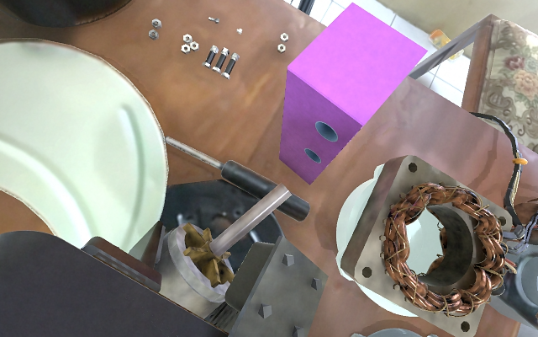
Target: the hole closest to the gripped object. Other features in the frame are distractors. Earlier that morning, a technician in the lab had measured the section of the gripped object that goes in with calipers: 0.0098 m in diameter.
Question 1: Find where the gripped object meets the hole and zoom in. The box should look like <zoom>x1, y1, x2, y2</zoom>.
<zoom>220, 110, 330, 220</zoom>
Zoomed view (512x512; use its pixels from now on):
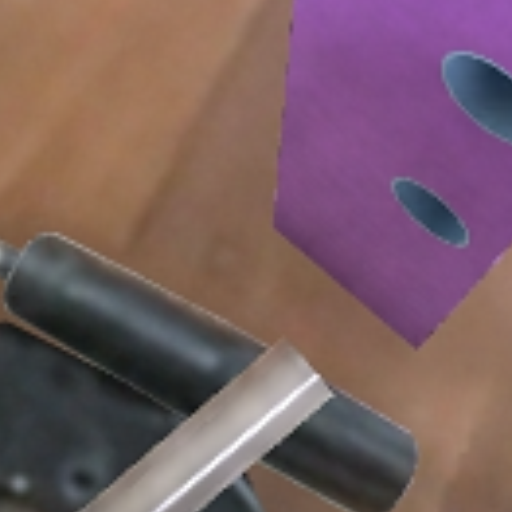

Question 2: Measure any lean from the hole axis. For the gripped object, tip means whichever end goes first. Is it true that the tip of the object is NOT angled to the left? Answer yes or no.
yes

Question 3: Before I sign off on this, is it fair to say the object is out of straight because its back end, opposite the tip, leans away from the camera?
Yes

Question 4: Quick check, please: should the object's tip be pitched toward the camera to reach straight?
No

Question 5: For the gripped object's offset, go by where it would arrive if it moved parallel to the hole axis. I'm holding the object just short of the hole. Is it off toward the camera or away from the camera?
It's off away from the camera.

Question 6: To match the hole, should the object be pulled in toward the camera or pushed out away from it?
Pulled in

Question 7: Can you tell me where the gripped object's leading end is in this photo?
(308, 365)

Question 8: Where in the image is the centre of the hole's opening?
(429, 212)

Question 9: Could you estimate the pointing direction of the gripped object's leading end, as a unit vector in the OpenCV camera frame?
[0.76, -0.65, 0.01]

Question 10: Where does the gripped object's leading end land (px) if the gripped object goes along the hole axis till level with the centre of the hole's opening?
(429, 228)
